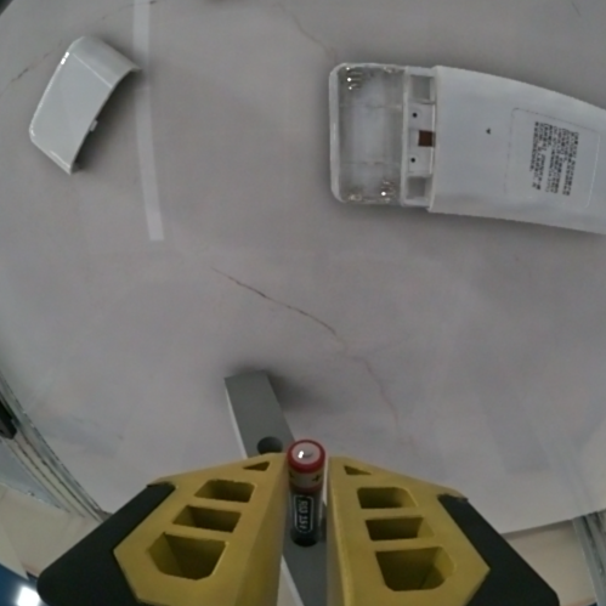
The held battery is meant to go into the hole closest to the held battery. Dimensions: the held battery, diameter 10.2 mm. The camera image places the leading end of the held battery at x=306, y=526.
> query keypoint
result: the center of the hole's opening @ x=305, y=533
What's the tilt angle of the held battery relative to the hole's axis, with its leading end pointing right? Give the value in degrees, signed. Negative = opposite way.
1
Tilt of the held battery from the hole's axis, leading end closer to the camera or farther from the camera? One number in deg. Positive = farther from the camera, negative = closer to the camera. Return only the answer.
-4
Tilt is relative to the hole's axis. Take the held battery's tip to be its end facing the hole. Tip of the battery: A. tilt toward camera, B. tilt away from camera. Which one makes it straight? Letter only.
B
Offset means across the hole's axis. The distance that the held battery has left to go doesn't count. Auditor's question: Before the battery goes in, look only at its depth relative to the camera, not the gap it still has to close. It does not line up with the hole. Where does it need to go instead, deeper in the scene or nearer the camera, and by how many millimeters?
Nearer the camera, 2 mm
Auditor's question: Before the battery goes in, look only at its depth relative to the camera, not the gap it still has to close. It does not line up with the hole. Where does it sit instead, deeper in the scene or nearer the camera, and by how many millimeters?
Deeper in the scene, 2 mm
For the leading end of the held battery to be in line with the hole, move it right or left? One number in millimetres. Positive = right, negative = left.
0
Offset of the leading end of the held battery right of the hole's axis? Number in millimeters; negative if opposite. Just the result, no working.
0
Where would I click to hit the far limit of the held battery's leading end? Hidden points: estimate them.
x=306, y=514
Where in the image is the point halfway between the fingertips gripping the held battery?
x=306, y=462
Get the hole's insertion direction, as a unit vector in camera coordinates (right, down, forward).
[-0.04, 0.82, 0.58]
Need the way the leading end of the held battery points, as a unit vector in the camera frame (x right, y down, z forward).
[-0.02, 0.85, 0.52]
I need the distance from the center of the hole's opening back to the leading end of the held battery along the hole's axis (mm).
3
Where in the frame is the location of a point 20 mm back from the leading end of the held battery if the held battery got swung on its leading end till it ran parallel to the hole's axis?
x=307, y=502
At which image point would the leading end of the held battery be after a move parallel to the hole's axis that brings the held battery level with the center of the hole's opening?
x=305, y=529
